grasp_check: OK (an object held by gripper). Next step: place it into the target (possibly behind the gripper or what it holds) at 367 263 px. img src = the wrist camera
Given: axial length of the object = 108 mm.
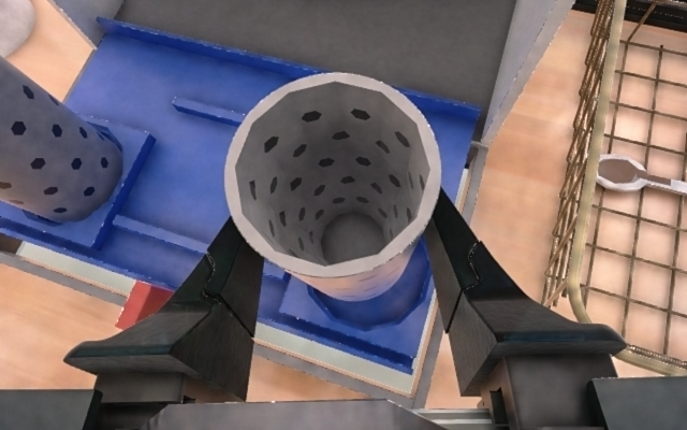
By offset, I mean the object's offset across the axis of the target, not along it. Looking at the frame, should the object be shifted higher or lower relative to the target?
Lower
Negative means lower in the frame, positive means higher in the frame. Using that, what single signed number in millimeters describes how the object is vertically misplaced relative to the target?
+10 mm
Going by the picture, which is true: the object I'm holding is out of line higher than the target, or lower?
higher
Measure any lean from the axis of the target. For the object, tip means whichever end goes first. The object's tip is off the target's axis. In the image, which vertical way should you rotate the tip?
Down
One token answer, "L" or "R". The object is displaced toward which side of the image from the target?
L
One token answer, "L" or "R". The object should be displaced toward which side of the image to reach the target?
R
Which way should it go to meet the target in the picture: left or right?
Right
